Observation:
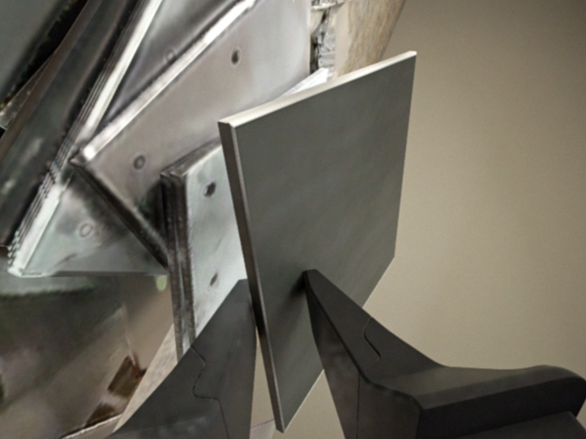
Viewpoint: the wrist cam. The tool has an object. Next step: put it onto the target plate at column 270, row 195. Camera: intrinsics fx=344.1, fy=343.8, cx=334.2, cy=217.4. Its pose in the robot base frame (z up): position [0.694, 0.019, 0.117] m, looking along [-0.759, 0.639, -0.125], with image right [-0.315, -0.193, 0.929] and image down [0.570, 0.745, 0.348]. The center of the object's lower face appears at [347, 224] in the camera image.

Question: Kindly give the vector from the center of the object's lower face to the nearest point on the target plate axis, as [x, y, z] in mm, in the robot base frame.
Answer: [-12.1, 10.1, 0.0]

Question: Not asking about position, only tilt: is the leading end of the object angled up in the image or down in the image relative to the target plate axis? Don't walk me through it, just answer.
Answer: down

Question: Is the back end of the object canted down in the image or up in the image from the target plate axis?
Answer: up

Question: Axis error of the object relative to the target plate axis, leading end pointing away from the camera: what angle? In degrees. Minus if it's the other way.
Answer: 17

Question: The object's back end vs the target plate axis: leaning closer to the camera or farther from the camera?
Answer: closer

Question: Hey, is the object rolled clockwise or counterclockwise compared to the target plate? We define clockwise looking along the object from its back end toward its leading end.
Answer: clockwise

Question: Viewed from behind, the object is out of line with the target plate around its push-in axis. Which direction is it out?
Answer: Clockwise

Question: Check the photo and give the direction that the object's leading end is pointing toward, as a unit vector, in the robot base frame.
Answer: [-0.18, 0.24, -0.95]

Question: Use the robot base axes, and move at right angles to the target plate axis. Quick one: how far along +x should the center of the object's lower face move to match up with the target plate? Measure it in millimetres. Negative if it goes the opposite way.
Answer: -12.1

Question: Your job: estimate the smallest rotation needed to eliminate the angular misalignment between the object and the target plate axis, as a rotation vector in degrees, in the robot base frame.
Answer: [-14, -10, 0]

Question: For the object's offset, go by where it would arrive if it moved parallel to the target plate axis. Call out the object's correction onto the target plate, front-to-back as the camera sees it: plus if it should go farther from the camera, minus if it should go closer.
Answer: +15.8 mm

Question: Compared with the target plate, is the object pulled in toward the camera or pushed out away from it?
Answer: Pulled in

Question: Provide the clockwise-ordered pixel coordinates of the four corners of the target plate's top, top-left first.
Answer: [178, 177], [328, 68], [305, 202], [199, 350]

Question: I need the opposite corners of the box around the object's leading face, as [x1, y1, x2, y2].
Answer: [215, 50, 409, 429]

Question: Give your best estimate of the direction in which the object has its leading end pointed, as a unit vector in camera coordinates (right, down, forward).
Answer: [-0.88, -0.25, 0.41]

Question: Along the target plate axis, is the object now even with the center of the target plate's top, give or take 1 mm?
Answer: no

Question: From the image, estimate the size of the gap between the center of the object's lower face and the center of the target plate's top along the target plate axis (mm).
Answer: 42.6

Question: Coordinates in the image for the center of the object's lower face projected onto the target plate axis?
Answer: [350, 225]

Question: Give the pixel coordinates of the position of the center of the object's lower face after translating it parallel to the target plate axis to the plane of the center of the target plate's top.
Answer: [260, 191]
